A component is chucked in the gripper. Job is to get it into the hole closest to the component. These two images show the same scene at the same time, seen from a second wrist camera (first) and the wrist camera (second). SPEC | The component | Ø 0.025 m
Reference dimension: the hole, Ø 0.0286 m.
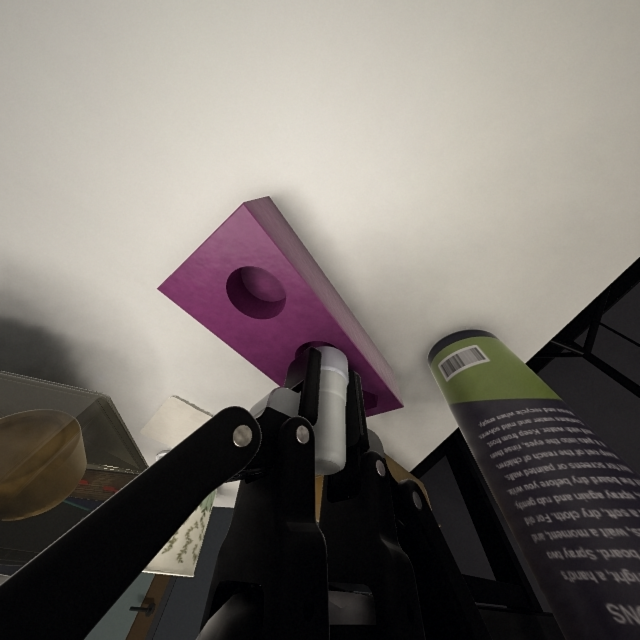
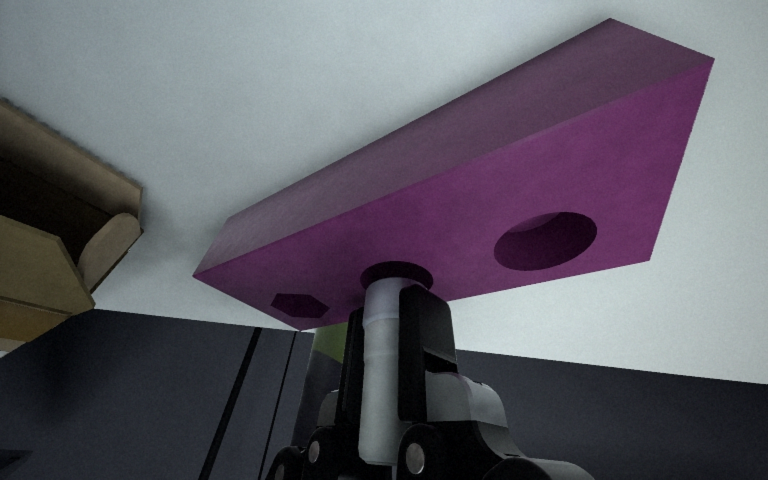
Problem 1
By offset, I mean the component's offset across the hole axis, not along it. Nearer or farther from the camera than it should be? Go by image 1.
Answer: nearer

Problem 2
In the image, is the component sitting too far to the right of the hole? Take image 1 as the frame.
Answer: Yes
